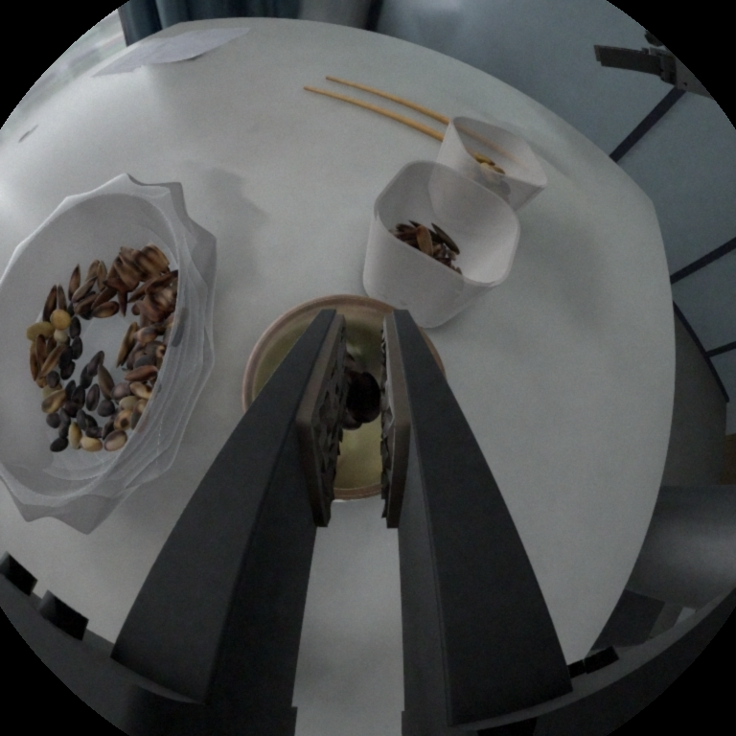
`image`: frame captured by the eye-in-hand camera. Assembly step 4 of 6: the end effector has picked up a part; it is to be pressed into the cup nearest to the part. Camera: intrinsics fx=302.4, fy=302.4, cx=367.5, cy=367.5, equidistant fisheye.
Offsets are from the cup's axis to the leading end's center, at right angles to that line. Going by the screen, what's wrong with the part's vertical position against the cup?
It's low
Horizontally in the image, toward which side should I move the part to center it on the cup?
The left.
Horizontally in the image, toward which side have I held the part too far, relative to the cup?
The right.
